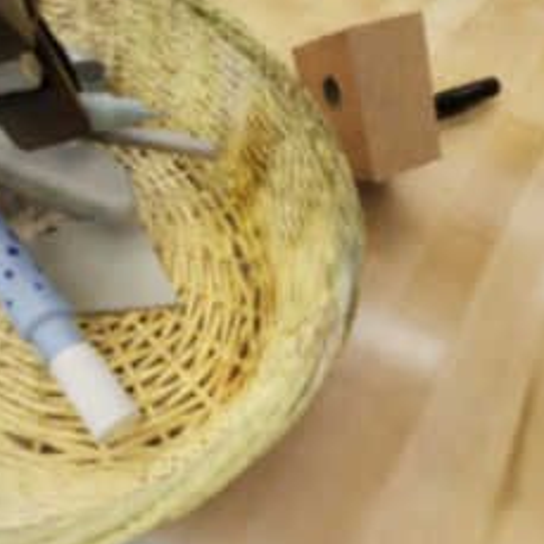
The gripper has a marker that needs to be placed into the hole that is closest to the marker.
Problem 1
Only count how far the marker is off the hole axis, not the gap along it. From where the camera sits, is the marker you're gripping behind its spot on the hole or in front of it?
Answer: Behind
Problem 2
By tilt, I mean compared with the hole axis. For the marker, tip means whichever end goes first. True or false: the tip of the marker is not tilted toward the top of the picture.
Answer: True
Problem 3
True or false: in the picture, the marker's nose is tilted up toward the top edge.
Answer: False
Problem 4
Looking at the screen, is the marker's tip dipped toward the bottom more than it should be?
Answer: Yes
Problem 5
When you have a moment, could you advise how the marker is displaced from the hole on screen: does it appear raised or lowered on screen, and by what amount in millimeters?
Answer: Raised, 7.6 mm
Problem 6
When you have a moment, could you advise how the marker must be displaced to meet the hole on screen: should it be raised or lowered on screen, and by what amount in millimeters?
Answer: Lowered, 7.6 mm
